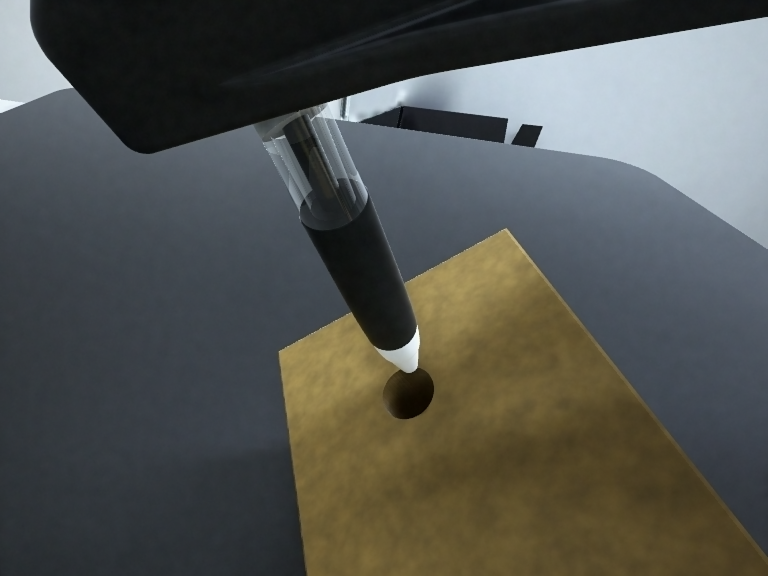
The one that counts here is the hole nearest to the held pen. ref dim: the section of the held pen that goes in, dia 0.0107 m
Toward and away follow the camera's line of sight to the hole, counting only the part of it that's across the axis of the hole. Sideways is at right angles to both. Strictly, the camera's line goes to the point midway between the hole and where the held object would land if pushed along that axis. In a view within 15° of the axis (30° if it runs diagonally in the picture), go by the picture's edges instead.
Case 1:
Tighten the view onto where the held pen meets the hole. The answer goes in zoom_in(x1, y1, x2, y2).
zoom_in(280, 250, 480, 450)
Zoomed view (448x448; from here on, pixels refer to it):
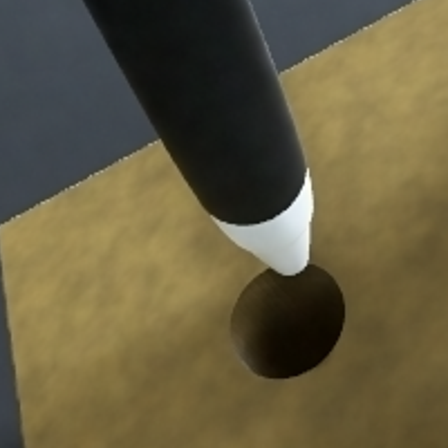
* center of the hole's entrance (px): [286, 318]
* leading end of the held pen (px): [290, 259]
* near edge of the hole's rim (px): [322, 361]
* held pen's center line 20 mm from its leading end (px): [246, 165]
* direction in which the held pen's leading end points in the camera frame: [0.24, 0.56, 0.79]
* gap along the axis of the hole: 2 mm
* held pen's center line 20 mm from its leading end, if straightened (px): [209, 161]
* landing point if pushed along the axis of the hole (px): [297, 268]
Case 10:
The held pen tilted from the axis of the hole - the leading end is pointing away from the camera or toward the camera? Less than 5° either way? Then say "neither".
away
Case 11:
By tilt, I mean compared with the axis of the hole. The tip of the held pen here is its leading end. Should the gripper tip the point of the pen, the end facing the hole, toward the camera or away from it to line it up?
Toward the camera
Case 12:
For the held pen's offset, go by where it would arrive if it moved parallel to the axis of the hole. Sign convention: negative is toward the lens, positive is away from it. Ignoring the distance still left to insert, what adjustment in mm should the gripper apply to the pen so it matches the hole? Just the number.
-4
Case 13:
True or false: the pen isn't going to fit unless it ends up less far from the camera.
True
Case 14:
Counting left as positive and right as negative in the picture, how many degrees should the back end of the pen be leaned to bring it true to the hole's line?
6°
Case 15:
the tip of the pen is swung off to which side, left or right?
left
